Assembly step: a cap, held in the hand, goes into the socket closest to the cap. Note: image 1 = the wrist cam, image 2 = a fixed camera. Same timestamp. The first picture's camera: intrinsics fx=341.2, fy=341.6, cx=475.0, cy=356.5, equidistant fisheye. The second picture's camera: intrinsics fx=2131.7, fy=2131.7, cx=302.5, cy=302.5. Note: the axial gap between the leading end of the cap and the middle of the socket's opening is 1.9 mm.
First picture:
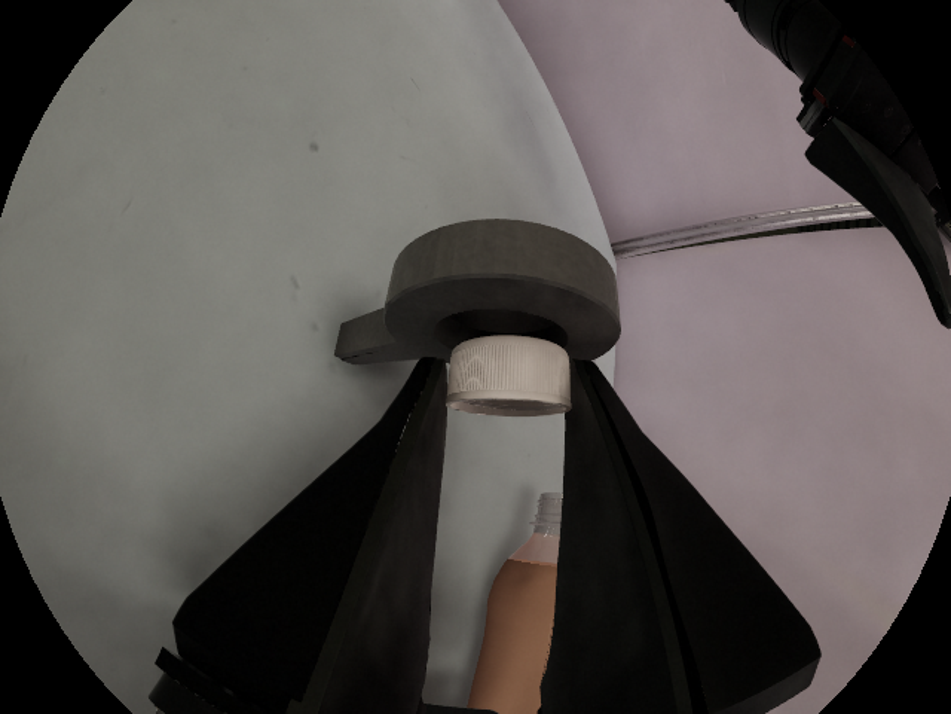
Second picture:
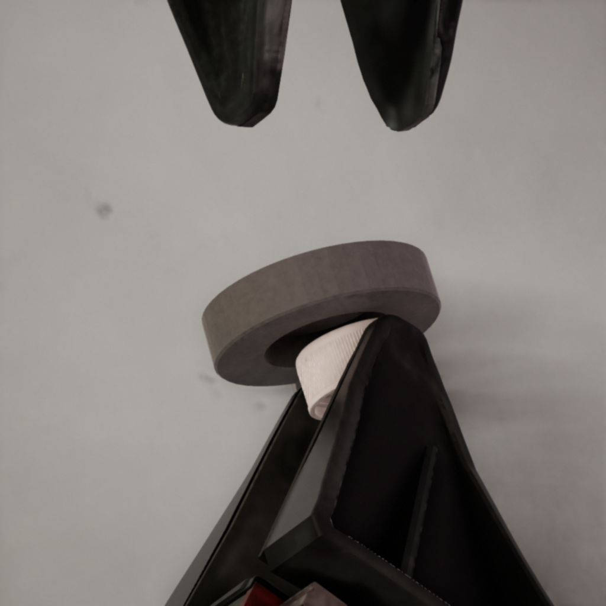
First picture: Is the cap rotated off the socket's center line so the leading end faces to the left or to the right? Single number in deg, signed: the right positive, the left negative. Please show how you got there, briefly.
Leading end at (510, 353)
10 mm back along its center line: (508, 392)
If it were straight, that would be at (507, 392)
The difference has a component of 1.2 px to the right
At about 4.12 px/mm, that's 1.2 / 4.12 = 0.3 mm
Its rear end leans asin(0.3 / 10) = 2° that way, so its leading end points to the left
Answer: -2

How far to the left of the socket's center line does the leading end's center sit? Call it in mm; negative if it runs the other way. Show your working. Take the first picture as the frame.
Leading end at (510, 353), socket at (500, 339)
Gap along the axis ≈ 1.9 mm
Pushed straight in, it lands at (510, 346)
Its miss has a component of 10.1 px to the right
Scale that way ≈ 4.06 px/mm
Offset = 10.1 / 4.06 = 2.5 mm
Answer: -2.5

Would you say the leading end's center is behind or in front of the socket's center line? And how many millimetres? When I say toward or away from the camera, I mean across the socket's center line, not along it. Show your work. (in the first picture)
The first picture: leading end at (510, 353), socket at (500, 339)
The second picture: leading end at (351, 342), socket at (328, 340)
Let g be the gap along the axis, d the offset away from the first picture's camera, and s the offset to the right in the first picture
s ≈ 2.5 mm
In the first picture it looks 3.4 mm out along the axis: 0.93 g + 0.36 d - 0.01 s = 3.4
In the second picture it looks 5.1 mm across the axis (right is positive): 0.81 d + 0.59 s = 5.1
Solving: g = 2.0 mm, d = 4.5 mm
Answer: behind, 4.5 mm

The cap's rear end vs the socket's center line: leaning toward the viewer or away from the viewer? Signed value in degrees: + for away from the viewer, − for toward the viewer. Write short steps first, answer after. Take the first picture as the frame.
Leading end at (510, 353)
10 mm back along its center line: (508, 392)
If it were straight, that would be at (507, 392)
The difference has a component of 0.3 px away from the viewer
At about 0.9 px/mm, that's 0.3 / 0.9 = 0.3 mm
Its rear end leans asin(0.3 / 10) = 2° that way, so its leading end points toward the viewer
Answer: 2
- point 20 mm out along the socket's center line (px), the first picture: (494, 422)
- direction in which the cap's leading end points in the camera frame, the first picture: [0.06, -0.96, 0.28]
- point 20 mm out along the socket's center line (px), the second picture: (351, 416)
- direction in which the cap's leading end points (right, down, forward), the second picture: [-0.30, -0.89, 0.34]
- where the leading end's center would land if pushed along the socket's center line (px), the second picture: (349, 334)
